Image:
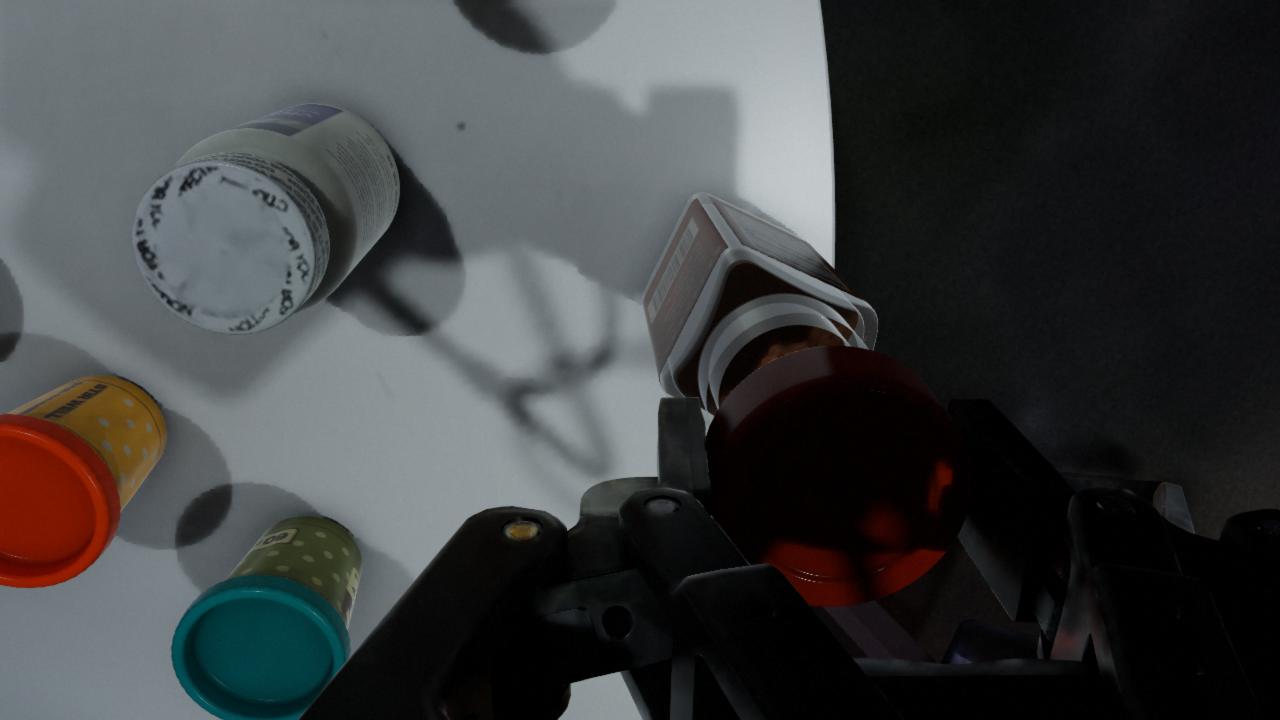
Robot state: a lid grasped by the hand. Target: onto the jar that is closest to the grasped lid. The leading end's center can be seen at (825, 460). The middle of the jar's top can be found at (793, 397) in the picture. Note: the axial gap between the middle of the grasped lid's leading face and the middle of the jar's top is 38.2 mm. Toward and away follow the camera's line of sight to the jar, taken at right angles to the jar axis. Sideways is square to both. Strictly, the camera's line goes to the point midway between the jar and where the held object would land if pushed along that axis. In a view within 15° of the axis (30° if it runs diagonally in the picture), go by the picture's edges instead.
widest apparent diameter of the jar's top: 176 px
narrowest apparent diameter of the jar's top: 158 px
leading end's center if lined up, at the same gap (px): (837, 478)
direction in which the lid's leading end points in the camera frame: [-0.01, -0.37, 0.93]
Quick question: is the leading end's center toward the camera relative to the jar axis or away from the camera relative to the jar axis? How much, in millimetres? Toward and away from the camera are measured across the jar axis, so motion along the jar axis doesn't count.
toward, 4.4 mm
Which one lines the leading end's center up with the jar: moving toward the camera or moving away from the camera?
away
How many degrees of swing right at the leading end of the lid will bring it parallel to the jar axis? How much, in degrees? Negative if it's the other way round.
-3.2
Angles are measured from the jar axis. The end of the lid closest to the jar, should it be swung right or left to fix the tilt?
It should be swung left.
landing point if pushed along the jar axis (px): (782, 382)
